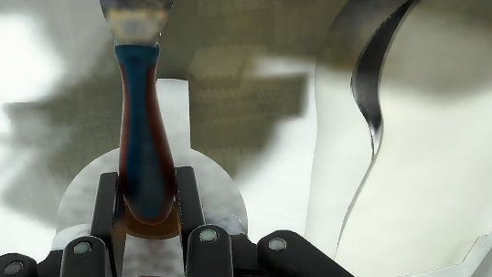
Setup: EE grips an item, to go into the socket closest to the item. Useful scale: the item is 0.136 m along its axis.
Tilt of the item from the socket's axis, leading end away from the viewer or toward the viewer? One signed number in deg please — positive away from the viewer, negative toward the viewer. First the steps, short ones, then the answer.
If it were straight, the item would be seen about 30° from end-on
It's seen about 33° from end-on
Its back end leans 33 - 30 = 3° away from the viewer, so its leading end points toward the viewer
=> -3
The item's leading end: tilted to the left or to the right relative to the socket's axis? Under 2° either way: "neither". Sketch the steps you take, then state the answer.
Leading end at (150,220)
50 mm back along its center line: (144,134)
If it were straight, that would be at (146,140)
The difference has a component of 1.2 px to the left
At about 3.11 px/mm, that's 1.2 / 3.11 = 0.4 mm
Its back end leans asin(0.4 / 50) = 0° that way
=> neither
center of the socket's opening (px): (151,217)
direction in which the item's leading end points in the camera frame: [0.02, 0.73, 0.69]
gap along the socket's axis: 3.1 mm
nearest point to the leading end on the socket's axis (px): (151,213)
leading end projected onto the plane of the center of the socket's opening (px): (150,224)
